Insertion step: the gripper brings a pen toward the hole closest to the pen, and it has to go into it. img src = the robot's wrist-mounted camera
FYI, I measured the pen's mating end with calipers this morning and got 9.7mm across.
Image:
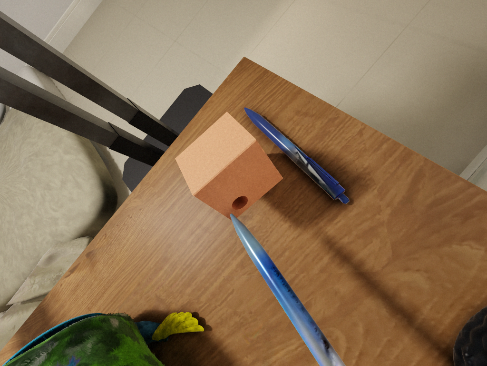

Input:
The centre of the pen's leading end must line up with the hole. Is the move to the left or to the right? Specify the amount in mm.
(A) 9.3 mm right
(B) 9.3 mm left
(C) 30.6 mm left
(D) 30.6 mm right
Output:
A

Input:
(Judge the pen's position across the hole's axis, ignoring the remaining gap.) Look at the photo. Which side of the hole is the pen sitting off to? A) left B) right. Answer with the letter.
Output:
A

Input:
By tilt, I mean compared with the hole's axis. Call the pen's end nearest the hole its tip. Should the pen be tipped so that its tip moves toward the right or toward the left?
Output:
Its tip should move toward the right.

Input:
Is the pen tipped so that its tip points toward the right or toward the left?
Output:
Its tip points toward the left.

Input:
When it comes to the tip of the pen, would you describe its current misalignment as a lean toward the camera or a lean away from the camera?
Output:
Toward

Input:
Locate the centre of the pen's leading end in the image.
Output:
(231, 214)

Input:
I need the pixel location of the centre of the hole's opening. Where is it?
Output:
(240, 202)

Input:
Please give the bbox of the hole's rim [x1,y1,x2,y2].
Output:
[231, 196, 247, 209]

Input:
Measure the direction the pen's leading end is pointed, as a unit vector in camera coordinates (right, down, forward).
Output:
[-0.53, -0.66, 0.54]

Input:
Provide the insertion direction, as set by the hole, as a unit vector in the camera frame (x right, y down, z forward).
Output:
[-0.46, -0.60, 0.66]

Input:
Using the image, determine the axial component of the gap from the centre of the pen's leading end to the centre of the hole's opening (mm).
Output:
2.7

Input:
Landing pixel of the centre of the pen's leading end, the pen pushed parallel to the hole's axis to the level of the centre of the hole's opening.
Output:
(229, 211)

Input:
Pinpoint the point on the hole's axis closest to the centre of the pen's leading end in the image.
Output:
(241, 205)
